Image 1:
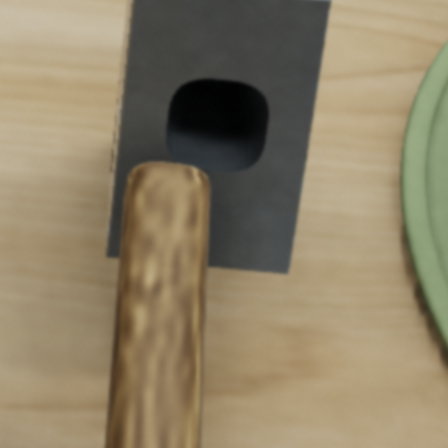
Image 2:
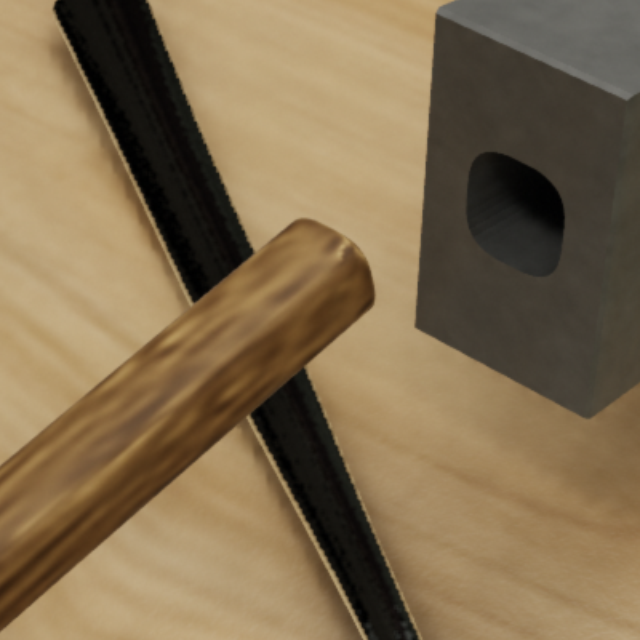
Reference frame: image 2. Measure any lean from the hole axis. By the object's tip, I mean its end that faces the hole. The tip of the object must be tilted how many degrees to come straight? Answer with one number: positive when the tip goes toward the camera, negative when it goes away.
-11°
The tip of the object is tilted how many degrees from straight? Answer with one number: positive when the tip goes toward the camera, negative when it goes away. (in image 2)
+11°
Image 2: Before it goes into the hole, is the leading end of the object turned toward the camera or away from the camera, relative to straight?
toward
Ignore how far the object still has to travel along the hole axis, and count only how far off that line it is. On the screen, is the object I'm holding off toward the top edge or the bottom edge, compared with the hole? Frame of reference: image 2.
top
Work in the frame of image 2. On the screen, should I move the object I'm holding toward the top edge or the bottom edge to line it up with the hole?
bottom
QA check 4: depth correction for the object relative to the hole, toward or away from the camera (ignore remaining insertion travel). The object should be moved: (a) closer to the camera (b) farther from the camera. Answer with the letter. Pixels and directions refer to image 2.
a
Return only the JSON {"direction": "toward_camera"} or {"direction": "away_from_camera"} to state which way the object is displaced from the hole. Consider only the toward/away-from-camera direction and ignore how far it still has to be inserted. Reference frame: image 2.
{"direction": "away_from_camera"}
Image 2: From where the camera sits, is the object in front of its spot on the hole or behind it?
behind
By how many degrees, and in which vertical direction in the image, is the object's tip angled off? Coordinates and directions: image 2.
11° up
